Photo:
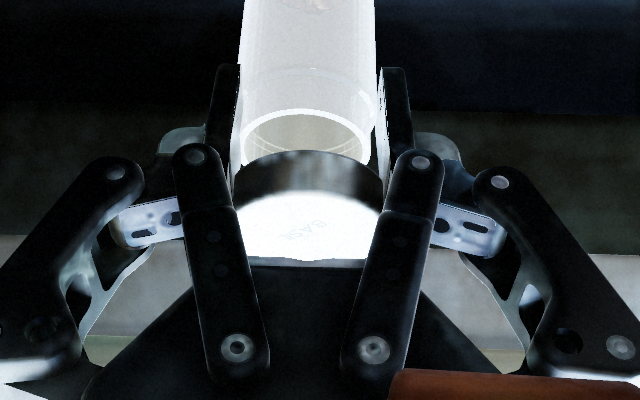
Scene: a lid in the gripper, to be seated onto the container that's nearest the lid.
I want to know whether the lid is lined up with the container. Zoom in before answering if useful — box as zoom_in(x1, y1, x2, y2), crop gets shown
zoom_in(210, 80, 450, 320)
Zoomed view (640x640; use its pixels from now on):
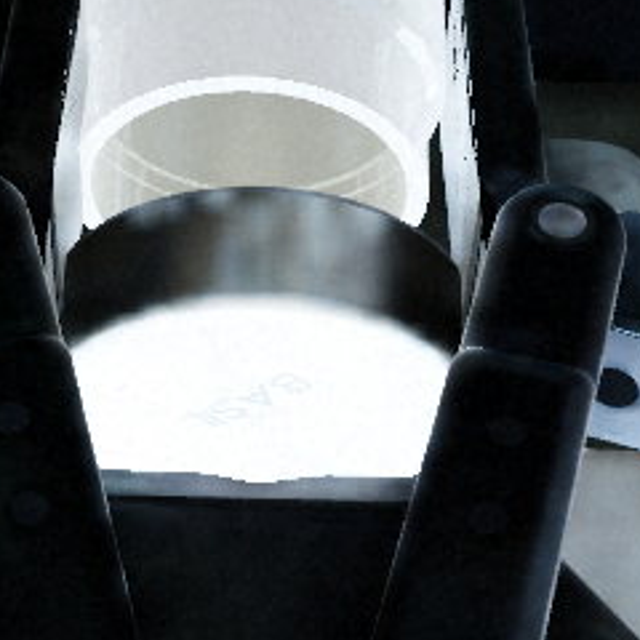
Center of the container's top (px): [249, 194]
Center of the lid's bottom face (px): [261, 303]
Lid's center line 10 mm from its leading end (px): [258, 386]
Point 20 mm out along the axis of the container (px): [241, 351]
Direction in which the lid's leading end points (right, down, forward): [0.02, -0.86, 0.52]
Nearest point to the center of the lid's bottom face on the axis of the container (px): [245, 278]
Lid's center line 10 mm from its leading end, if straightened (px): [257, 384]
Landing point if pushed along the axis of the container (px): [264, 220]
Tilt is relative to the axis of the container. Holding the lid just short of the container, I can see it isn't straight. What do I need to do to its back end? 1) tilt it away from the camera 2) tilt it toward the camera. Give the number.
2
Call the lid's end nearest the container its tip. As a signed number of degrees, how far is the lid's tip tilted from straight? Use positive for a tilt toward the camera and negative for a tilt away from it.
+2°
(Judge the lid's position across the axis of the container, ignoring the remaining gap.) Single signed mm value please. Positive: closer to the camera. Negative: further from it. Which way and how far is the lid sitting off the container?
-4.6
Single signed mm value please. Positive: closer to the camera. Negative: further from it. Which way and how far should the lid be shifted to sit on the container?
4.6
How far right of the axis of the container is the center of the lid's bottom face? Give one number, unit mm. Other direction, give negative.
1.8
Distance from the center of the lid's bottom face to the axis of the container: 4.9 mm
